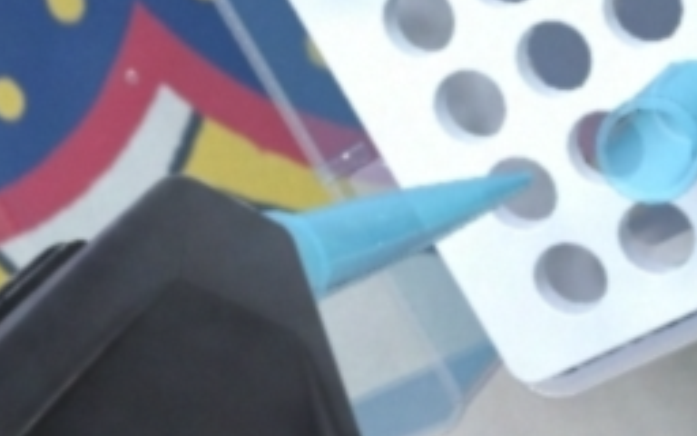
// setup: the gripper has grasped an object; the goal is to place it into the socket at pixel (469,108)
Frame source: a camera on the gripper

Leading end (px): (526, 179)
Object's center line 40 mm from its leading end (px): (350, 241)
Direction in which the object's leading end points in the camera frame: [0.45, -0.18, 0.87]
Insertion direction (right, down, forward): [0.39, -0.32, 0.86]
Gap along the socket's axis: 2.2 mm
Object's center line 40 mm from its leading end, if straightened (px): (381, 312)
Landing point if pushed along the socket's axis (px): (533, 173)

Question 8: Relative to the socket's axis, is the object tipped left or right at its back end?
Left

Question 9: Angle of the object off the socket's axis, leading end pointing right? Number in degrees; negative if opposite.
+4

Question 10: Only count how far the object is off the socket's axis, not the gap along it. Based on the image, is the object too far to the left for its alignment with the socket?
No

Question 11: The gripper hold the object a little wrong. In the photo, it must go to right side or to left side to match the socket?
Left side

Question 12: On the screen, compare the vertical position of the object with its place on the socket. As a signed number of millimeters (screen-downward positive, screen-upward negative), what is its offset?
+6.1 mm

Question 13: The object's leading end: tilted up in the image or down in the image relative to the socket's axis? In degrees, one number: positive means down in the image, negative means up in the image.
+8
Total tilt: 9°
